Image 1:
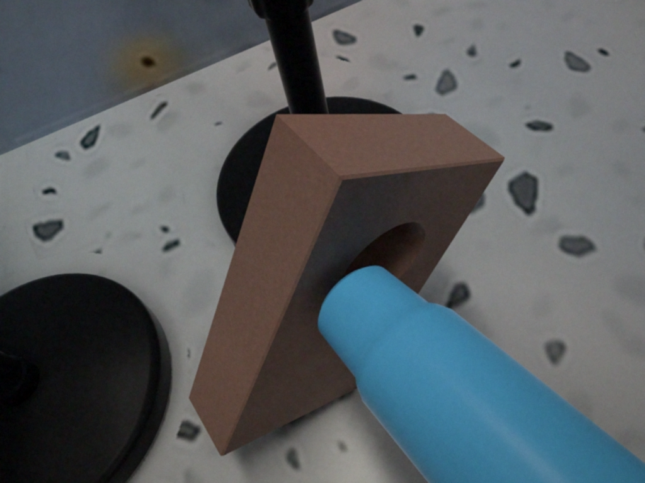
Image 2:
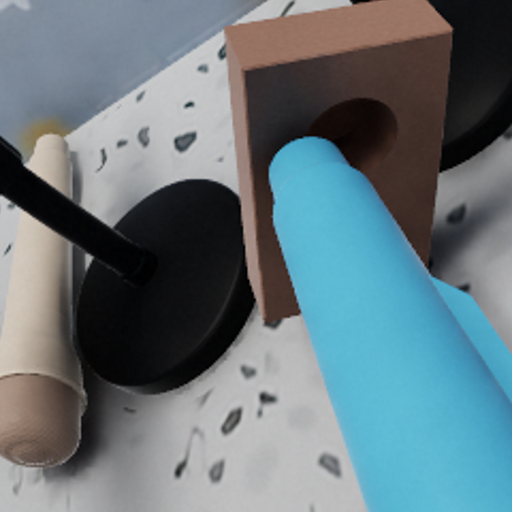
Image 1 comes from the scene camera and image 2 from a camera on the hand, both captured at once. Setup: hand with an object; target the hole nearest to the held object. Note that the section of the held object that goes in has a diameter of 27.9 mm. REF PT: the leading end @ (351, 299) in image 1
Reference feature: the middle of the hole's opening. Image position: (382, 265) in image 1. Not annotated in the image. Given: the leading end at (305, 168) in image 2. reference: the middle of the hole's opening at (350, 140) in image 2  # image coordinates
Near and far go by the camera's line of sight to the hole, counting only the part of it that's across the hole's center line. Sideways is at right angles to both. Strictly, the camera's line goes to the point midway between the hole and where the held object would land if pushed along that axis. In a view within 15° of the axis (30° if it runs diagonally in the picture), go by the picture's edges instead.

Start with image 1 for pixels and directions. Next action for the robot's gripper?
Swing the object's rear end 4° to the left and 7° away from the viewer, pivoting on its leading end. Move the object 12.1 mm to the right and 11.3 mm away from the viewer. Then slide it straight in.
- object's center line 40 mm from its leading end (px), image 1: (471, 418)
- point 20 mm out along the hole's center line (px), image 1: (431, 317)
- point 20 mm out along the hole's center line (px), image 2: (374, 181)
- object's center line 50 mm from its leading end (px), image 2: (354, 272)
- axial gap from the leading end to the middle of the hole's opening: 6.0 mm
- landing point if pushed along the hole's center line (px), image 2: (299, 155)
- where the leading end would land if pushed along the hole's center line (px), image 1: (337, 283)
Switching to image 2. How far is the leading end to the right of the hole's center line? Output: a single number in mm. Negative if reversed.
-16.0
